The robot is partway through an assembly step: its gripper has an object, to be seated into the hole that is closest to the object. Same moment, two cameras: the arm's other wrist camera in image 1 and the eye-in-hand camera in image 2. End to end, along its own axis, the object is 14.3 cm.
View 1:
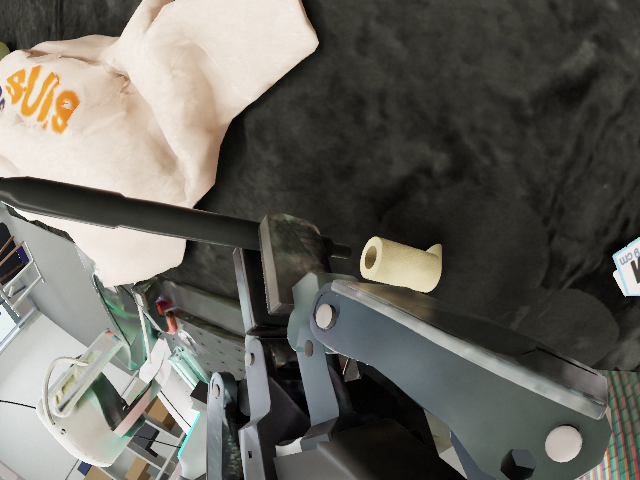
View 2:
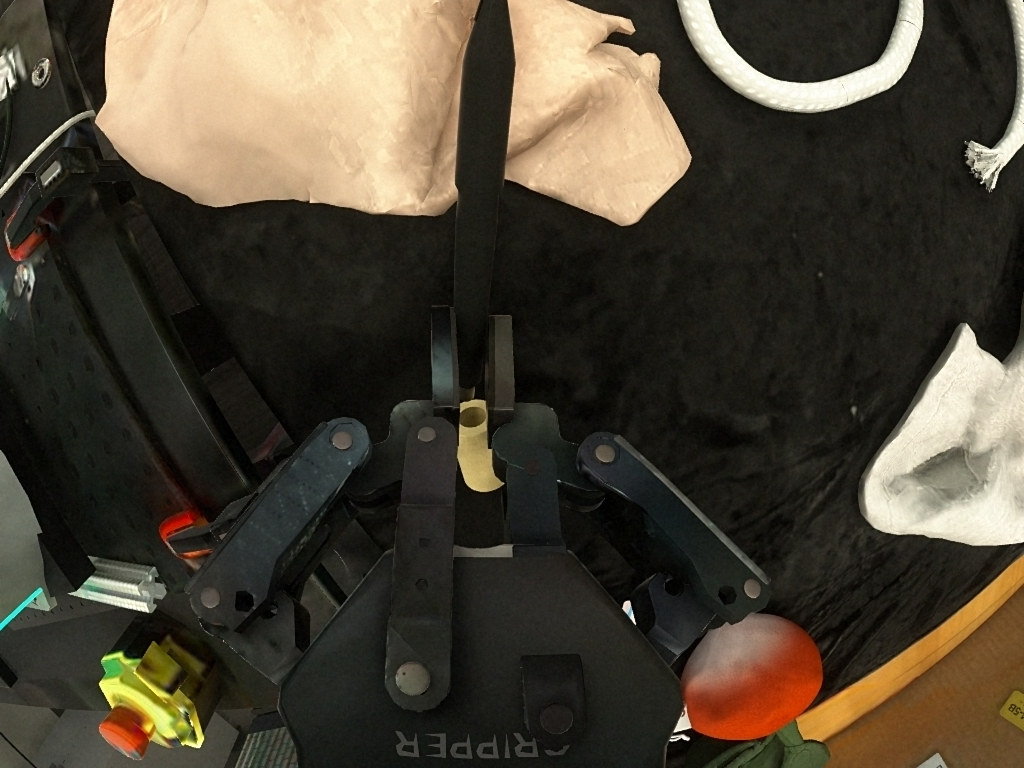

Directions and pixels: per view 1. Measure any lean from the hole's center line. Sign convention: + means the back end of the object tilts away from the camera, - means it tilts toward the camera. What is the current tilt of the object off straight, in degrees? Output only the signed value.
-22
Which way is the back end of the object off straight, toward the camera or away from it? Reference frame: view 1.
Toward the camera, by 22°.
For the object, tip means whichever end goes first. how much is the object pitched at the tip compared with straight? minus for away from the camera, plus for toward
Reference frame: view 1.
-22°
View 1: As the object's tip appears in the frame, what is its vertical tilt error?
Tip tilted up
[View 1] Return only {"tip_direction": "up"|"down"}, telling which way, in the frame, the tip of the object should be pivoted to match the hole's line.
{"tip_direction": "down"}
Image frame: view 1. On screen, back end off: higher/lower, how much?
Lower, 4°
